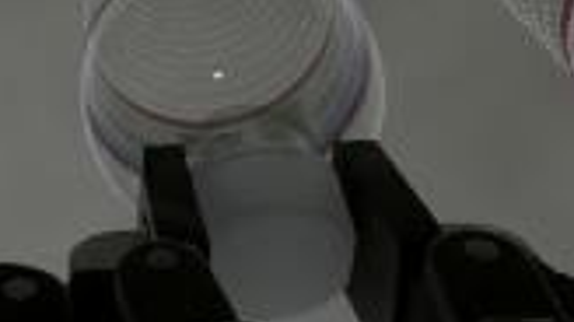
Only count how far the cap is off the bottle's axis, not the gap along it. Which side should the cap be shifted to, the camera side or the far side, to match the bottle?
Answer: The far side, 4.7 mm.
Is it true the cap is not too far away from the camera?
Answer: Yes
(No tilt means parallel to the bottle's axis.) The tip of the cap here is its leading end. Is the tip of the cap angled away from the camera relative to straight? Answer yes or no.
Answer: no
